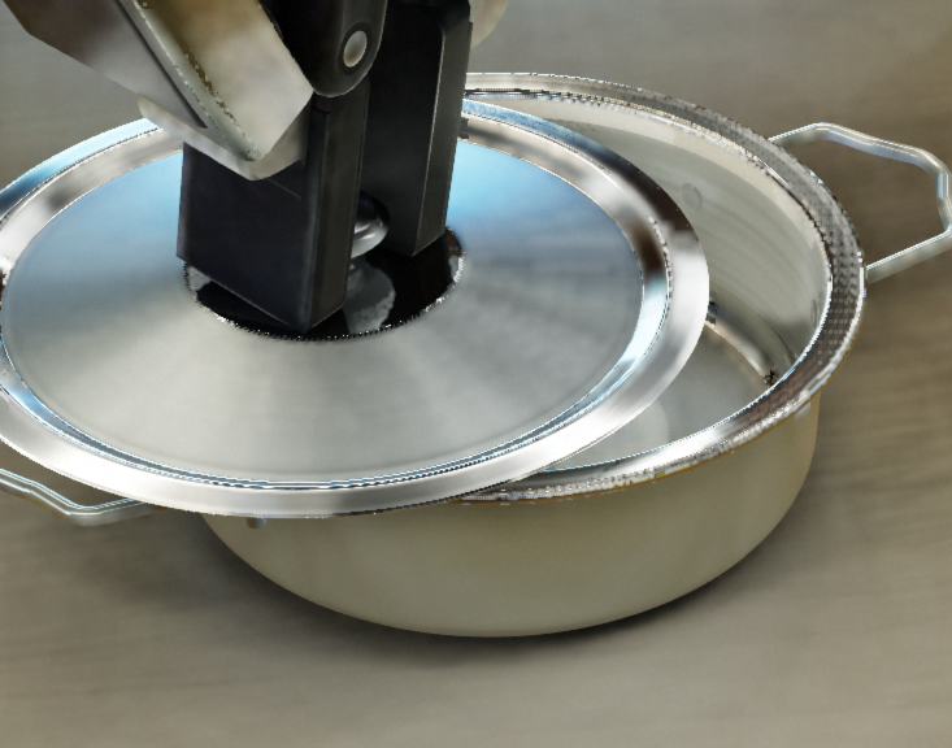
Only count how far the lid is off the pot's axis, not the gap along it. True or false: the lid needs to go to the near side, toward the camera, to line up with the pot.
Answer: False

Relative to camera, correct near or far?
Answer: Far

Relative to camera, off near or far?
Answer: Near

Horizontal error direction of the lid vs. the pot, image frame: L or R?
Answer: L

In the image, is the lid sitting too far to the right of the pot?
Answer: No
